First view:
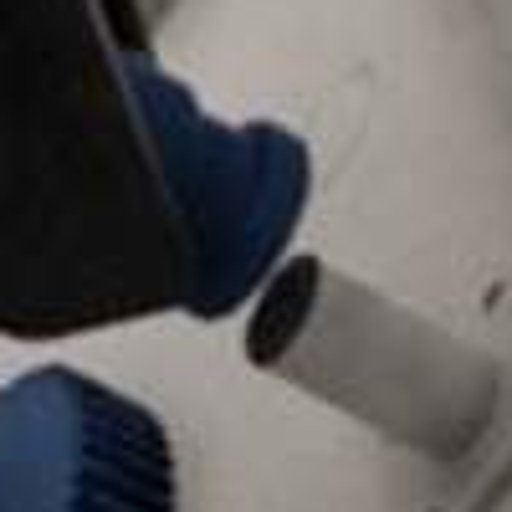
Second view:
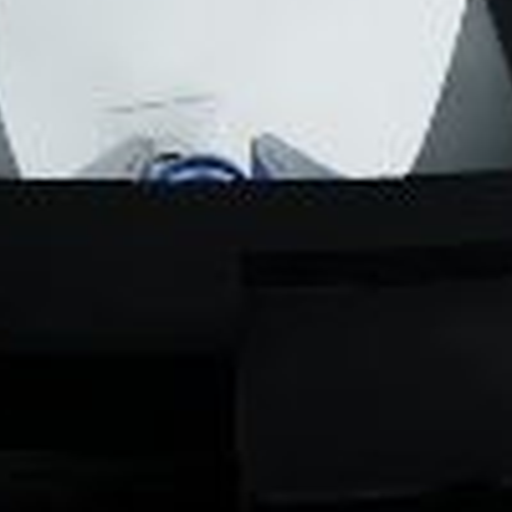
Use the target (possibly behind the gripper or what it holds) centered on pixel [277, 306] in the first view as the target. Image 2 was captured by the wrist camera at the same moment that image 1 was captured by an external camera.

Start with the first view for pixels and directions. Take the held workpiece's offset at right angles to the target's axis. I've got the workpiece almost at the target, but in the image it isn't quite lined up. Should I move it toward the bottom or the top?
bottom
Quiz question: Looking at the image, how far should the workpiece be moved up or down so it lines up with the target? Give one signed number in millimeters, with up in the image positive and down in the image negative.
-3.7 mm
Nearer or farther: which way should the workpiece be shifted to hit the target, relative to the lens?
Nearer
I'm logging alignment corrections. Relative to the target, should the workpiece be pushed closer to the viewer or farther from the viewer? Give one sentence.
It should be pushed closer to the viewer.
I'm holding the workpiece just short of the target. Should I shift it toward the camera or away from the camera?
I should shift it toward the camera.
